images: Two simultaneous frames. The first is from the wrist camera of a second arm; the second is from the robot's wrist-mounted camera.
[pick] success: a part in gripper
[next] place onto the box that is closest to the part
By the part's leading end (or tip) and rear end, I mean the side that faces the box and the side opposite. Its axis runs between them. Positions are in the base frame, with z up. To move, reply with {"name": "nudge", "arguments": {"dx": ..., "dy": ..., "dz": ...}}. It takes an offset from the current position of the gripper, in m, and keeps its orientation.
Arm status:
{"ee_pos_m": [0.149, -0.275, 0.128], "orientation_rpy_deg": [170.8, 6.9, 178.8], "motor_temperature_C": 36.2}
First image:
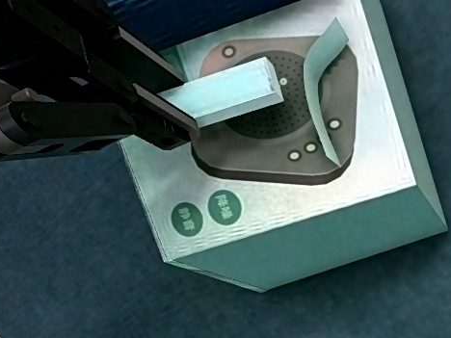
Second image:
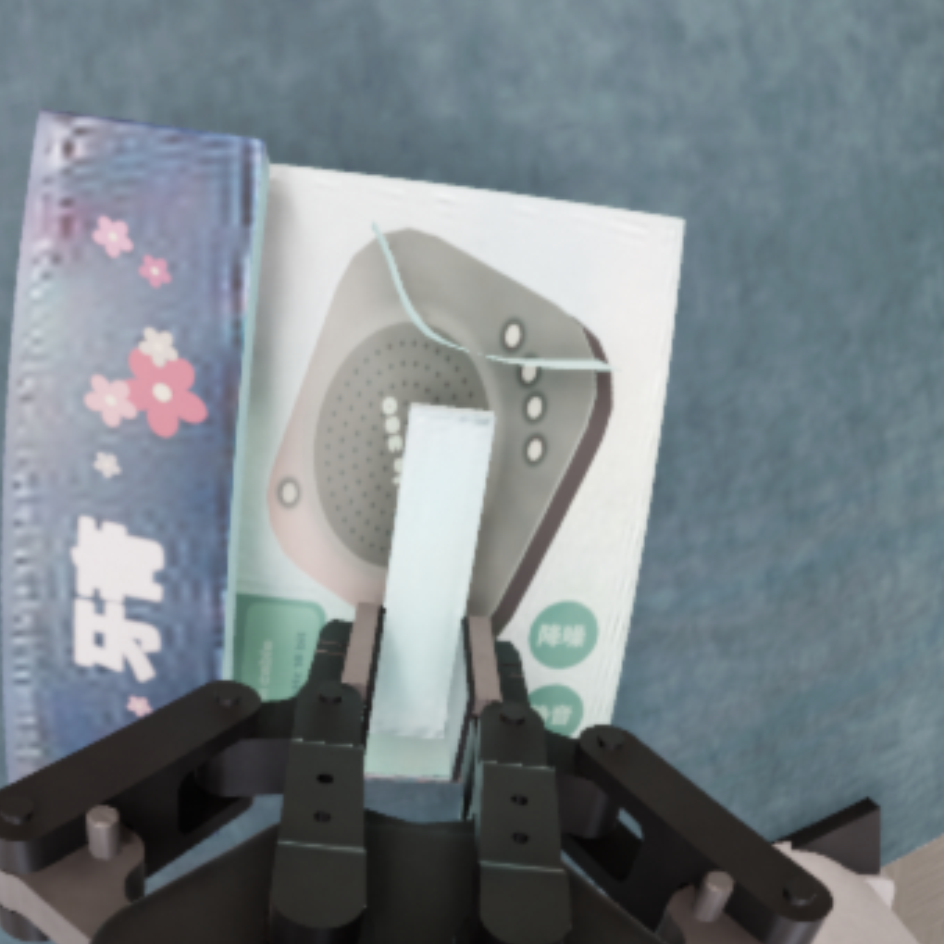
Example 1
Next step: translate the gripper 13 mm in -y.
{"name": "nudge", "arguments": {"dx": 0.000, "dy": -0.013, "dz": 0.000}}
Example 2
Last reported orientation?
[170.8, 6.9, 178.8]
